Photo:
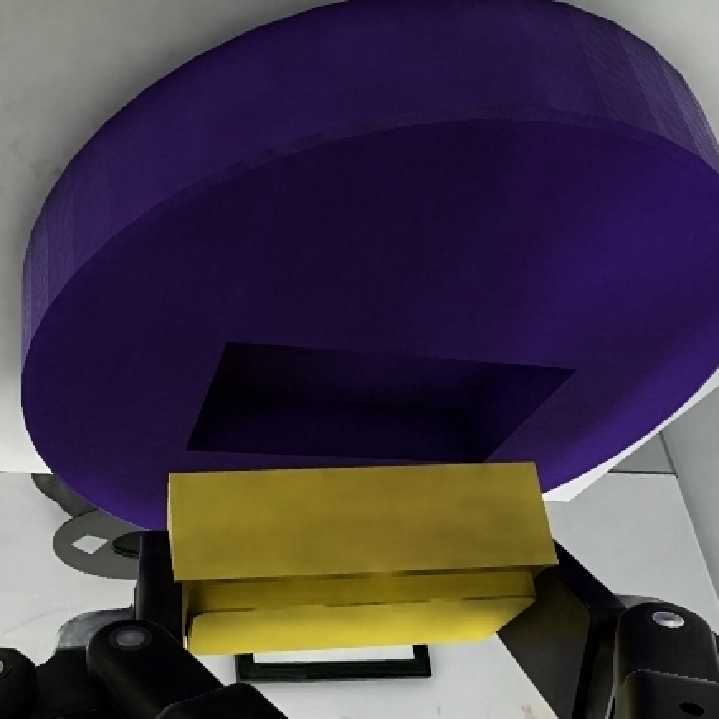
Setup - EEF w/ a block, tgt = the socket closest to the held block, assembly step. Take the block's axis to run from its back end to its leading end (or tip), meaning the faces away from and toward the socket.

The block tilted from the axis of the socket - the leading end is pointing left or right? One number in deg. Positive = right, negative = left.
1
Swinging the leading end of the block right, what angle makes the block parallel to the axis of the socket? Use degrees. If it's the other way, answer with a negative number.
-1
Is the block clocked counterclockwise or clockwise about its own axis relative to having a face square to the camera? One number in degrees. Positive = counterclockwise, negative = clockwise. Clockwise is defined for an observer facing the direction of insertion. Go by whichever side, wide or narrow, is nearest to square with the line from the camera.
-15
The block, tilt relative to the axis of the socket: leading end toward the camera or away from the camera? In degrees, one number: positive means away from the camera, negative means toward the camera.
-1
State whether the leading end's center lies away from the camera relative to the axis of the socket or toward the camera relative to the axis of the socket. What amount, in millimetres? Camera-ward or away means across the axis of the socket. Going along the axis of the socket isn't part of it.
away, 2.1 mm
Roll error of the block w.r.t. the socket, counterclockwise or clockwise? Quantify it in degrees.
counterclockwise, 10°
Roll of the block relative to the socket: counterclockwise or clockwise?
counterclockwise
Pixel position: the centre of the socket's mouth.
(373, 411)
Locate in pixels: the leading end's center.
(337, 507)
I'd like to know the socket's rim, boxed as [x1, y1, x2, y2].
[185, 341, 577, 463]
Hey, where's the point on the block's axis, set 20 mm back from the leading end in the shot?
(351, 608)
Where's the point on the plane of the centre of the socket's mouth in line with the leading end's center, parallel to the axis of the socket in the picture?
(324, 426)
